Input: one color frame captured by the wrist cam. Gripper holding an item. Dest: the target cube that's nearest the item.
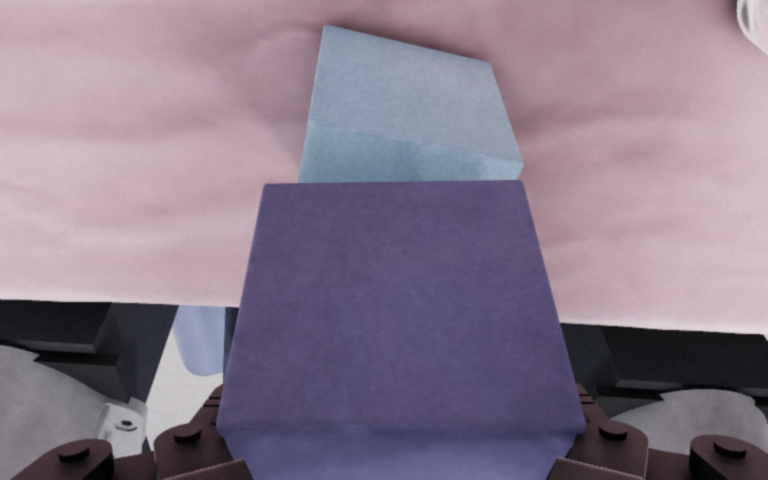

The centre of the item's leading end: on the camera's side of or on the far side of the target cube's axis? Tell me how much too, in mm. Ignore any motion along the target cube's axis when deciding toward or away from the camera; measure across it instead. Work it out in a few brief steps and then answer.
Leading end at (393, 264), target cube at (393, 225)
Gap along the axis ≈ 18.7 mm
Pushed straight on, it lands at (392, 225)
Its miss has a component of 0.1 px towards the camera
Scale that way ≈ 2.18 px/mm
Offset = 0.1 / 2.18 = 0.0 mm
Final answer: 0.0 mm

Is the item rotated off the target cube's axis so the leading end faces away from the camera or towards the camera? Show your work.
If it were straight, the item would be seen about 46° from end-on
It's seen about 49° from end-on
Its back end leans 49 - 46 = 3° away from the camera, so its leading end points towards the camera
Final answer: Towards

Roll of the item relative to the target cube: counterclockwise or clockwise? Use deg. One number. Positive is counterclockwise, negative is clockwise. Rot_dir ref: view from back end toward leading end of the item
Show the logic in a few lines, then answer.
Across its leading end, its midline runs from (283, 265) to (505, 262)
Matched to the target cube, that would run from (282, 246) to (497, 281)
So it's rolled about 15° counterclockwise
Final answer: 15

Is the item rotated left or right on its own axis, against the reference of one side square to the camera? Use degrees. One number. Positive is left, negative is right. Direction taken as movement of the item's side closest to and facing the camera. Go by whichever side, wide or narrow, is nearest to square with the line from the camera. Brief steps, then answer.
Across its leading end, its midline runs from (283, 265) to (505, 262)
Square to the camera, that would run from (283, 265) to (505, 262)
So it's rolled about 0°
Final answer: 0
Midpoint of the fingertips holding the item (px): (397, 395)
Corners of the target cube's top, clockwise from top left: (306, 120), (527, 164), (456, 303), (280, 276)
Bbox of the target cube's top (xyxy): [280, 120, 527, 303]
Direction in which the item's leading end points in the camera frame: [0.00, -0.73, 0.69]
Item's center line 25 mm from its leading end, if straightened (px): (396, 326)
